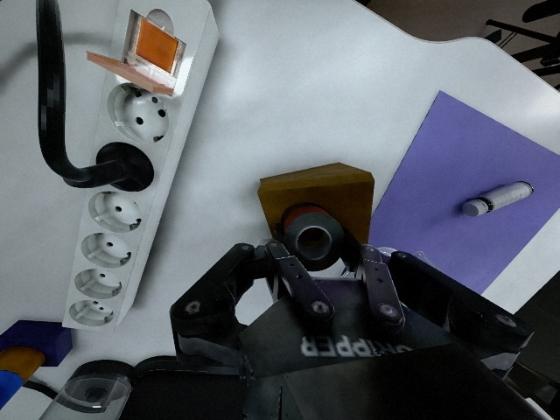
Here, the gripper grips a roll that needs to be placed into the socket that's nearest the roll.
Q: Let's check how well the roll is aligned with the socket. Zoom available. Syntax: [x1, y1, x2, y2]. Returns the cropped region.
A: [270, 180, 370, 280]
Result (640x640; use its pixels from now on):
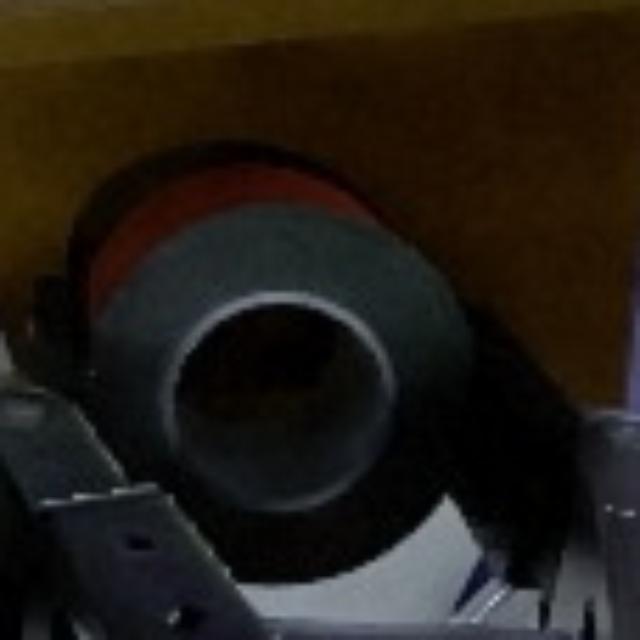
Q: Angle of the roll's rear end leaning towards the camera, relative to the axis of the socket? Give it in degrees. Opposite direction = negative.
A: 27
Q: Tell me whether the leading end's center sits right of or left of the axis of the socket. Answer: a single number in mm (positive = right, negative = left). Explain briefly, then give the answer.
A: Leading end at [246, 336], socket at [230, 279]
Gap along the axis ≈ 12.9 mm
Pushed straight in, it lands at [250, 277]
Its miss has a component of 20.0 px right
Scale that way ≈ 6.43 px/mm
Offset = 20.0 / 6.43 = 3.1 mm
So: 3.1
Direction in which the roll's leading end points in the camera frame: [0.00, -0.20, 0.98]
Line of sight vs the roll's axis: 21°
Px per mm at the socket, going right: 6.4
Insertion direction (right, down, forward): [0.17, -0.62, 0.77]
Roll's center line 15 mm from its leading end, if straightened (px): [241, 413]
